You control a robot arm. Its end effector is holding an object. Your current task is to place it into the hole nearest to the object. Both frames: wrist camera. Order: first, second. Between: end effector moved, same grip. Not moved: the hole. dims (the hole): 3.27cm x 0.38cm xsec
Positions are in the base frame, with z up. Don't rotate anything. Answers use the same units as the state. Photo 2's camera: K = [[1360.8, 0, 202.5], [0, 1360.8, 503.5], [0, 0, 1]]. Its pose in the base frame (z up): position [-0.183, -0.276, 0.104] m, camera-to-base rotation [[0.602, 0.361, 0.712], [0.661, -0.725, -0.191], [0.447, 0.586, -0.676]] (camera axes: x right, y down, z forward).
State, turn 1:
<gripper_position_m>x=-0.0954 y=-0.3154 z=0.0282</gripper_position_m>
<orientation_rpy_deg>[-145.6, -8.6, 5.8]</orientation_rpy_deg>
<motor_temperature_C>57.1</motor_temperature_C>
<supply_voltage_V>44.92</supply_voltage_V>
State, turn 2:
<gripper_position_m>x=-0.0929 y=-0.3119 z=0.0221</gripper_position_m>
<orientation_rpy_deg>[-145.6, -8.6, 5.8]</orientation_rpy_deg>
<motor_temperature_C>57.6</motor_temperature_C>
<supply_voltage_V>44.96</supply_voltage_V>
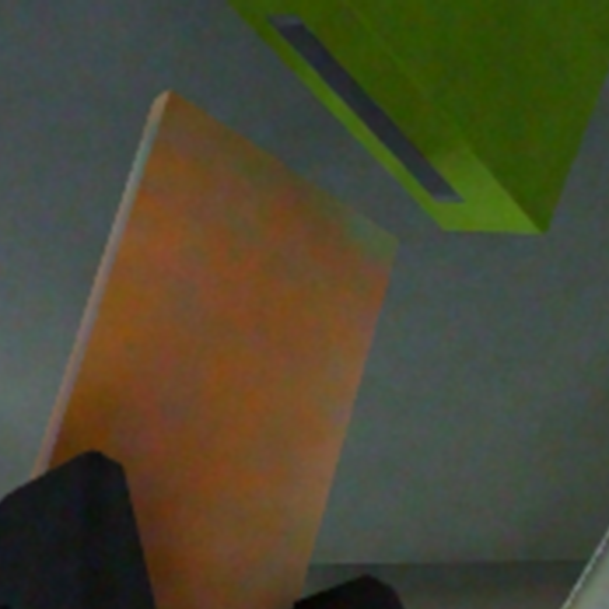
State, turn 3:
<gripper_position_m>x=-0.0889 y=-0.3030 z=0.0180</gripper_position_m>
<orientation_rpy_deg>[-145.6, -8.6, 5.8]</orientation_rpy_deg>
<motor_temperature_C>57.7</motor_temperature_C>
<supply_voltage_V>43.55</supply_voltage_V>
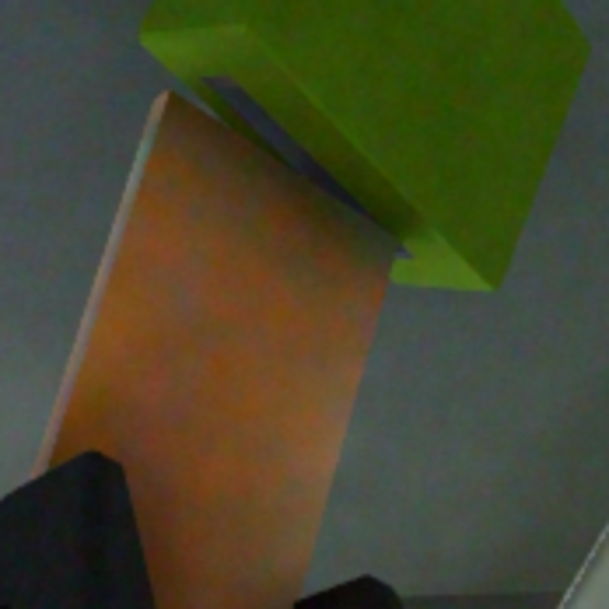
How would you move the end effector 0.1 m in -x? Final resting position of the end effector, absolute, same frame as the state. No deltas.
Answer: x=-0.1889 y=-0.3030 z=0.0180
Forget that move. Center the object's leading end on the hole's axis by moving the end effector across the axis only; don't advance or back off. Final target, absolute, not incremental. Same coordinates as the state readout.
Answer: x=-0.0865 y=-0.3018 z=0.0203
